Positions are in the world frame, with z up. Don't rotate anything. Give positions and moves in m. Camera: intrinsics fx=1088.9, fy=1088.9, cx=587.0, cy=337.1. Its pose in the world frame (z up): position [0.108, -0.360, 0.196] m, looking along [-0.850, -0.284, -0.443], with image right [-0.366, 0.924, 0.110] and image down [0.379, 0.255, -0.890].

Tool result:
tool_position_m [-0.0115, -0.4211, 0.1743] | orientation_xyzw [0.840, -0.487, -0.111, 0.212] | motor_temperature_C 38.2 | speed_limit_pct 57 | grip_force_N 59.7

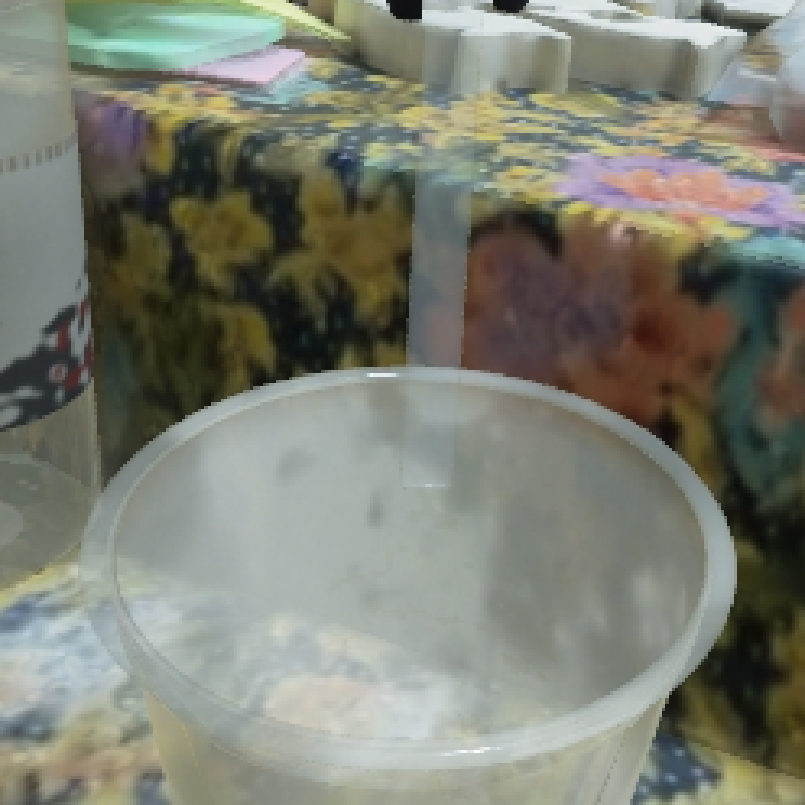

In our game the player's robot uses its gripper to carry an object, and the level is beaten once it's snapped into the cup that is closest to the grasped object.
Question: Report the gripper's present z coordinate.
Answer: 0.1743
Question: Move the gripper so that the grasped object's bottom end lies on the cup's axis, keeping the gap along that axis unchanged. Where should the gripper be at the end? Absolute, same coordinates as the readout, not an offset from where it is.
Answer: [-0.0088, -0.4198, 0.1743]
